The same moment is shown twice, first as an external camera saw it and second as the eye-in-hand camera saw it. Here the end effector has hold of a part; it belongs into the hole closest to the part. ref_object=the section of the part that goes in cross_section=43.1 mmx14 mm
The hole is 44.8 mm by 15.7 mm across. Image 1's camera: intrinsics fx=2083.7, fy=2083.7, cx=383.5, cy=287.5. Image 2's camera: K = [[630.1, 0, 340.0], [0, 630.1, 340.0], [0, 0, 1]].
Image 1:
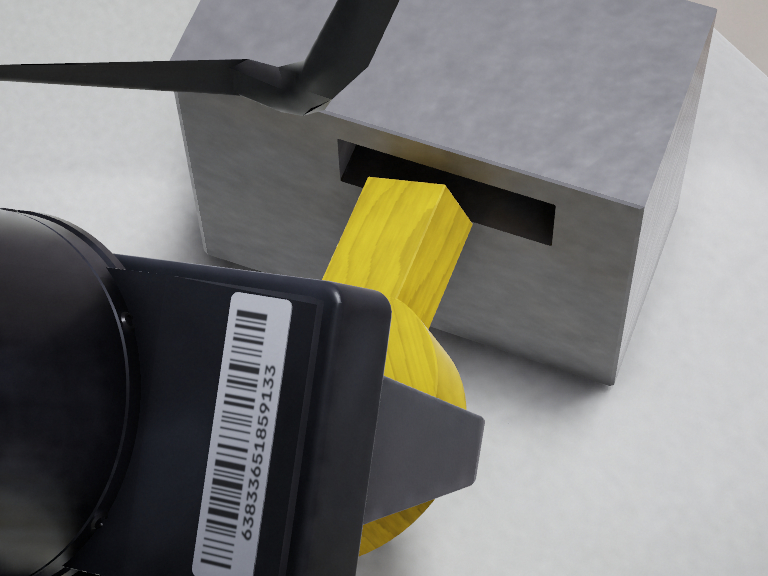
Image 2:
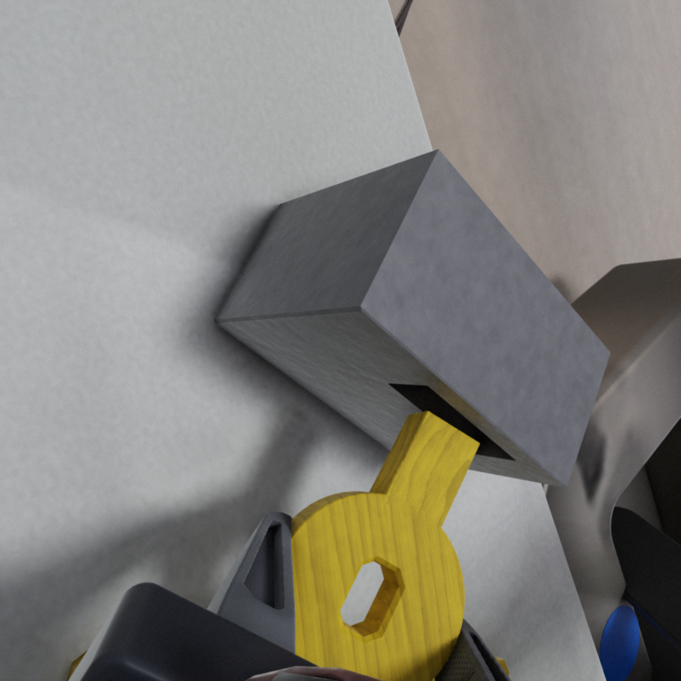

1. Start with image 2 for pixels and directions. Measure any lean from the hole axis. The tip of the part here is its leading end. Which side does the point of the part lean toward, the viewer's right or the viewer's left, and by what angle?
The viewer's right, 4°

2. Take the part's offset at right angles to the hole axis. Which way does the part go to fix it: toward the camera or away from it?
Away from the camera, 3 mm.

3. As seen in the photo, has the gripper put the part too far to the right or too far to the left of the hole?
It has put it too far to the left.

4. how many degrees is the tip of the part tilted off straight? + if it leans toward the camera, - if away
+2°
